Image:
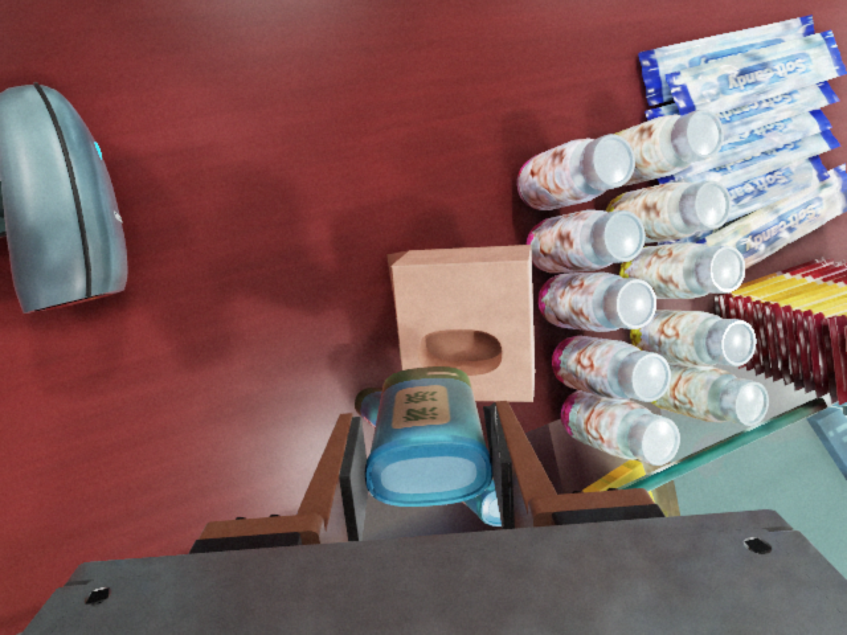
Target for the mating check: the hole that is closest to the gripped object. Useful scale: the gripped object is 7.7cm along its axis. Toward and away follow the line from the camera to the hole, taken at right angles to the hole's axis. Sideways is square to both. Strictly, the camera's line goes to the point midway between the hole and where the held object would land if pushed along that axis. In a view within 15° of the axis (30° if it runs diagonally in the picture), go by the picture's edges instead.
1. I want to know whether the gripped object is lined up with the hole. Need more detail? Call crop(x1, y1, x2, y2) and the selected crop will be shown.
crop(260, 300, 530, 570)
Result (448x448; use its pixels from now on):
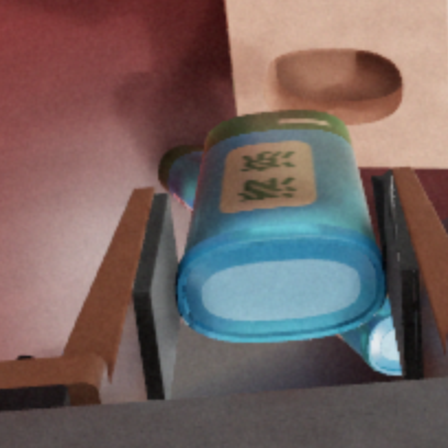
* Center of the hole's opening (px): (331, 87)
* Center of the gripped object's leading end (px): (277, 148)
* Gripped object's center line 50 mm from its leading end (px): (279, 229)
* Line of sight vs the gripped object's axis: 20.2°
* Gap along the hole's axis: 37.8 mm
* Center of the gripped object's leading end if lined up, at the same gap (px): (311, 138)
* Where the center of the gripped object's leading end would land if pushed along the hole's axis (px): (302, 96)
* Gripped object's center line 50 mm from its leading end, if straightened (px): (233, 243)
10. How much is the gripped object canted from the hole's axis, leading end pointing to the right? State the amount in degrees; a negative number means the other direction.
-9.2
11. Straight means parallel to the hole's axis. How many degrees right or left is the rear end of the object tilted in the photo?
9.2° right.
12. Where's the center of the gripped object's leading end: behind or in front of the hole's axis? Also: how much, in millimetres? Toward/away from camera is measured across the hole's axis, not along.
Behind, 6.6 mm
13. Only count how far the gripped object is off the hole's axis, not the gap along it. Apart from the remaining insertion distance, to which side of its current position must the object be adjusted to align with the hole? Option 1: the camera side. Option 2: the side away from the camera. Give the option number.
1
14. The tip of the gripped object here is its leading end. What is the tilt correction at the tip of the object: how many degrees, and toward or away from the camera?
8.6° toward the camera
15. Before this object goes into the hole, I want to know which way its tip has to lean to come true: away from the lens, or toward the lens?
Toward the lens
